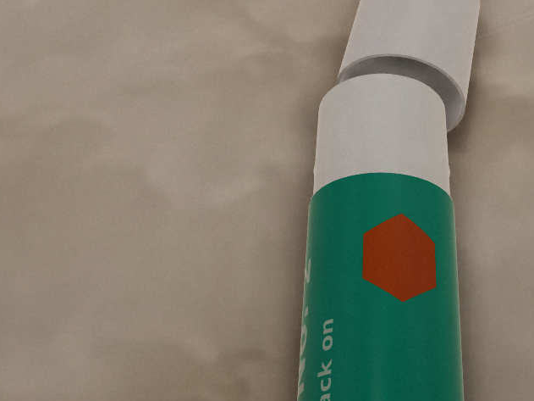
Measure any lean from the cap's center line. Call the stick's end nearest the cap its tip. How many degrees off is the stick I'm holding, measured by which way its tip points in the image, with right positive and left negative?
-10°
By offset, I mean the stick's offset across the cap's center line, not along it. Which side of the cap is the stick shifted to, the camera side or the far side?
The camera side, 3 mm.
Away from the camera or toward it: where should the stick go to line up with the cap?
Away from it
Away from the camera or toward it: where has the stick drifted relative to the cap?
Toward it
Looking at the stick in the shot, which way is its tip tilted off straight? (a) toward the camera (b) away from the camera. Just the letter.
a
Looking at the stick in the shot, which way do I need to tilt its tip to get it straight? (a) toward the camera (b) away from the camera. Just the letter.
b
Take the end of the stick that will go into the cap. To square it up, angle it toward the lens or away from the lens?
Away from the lens
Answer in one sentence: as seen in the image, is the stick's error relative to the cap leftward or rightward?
Its error is leftward.
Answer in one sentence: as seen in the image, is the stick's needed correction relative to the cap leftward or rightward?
Its needed correction is rightward.
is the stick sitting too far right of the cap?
no
